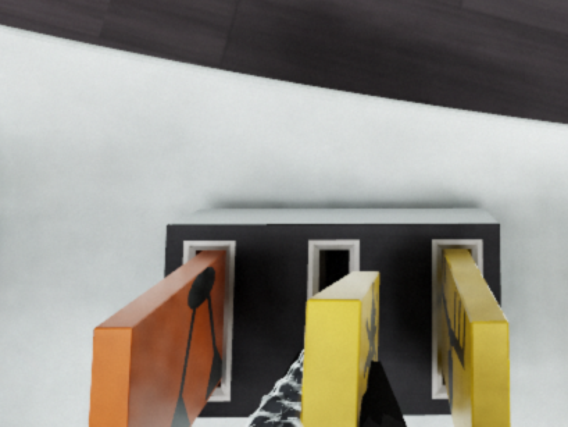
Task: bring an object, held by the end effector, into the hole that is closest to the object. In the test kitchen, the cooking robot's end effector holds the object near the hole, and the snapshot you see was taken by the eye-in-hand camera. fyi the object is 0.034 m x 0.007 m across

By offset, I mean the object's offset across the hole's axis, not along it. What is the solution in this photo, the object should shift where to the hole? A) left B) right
A
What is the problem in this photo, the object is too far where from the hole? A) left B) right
B
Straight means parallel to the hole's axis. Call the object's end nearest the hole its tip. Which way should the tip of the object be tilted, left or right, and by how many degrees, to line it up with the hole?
Left, 2 degrees
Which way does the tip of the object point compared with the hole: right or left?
Right
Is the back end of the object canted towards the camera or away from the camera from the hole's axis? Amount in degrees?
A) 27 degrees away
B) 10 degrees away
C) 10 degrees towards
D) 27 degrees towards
C
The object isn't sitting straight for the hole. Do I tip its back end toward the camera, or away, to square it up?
Away
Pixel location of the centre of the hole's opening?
(332, 318)
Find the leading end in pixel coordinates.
(363, 344)
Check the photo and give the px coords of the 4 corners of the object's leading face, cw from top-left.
(352, 271), (379, 271), (376, 421), (346, 421)
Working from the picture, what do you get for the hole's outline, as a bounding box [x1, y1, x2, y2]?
[312, 246, 352, 392]
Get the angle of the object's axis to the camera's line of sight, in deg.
8 degrees
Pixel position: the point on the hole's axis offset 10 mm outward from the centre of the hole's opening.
(329, 330)
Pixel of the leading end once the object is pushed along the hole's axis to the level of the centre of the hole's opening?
(366, 323)
